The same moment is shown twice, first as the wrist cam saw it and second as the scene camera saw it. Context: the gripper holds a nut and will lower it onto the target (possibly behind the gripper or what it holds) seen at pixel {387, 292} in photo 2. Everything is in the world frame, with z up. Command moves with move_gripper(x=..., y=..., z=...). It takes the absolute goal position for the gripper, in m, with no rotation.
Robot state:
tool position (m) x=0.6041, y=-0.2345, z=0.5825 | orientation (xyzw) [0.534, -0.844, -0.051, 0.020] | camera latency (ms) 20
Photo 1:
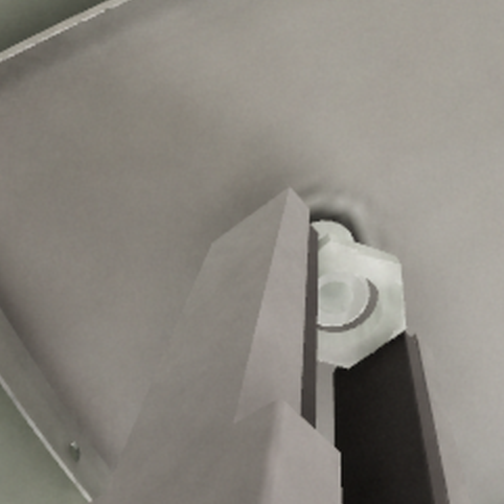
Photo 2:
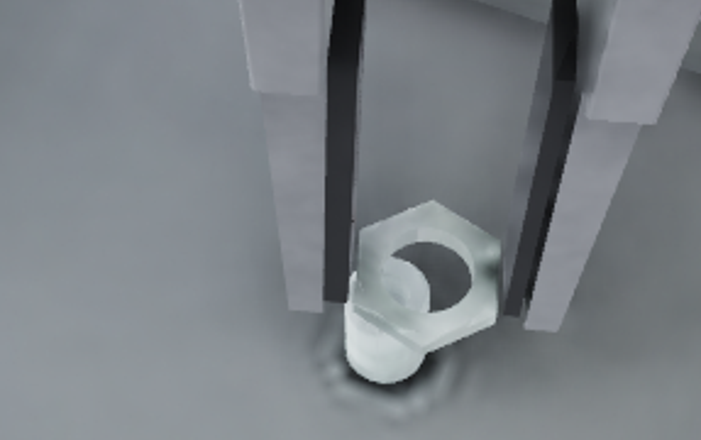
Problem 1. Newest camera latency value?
20 ms
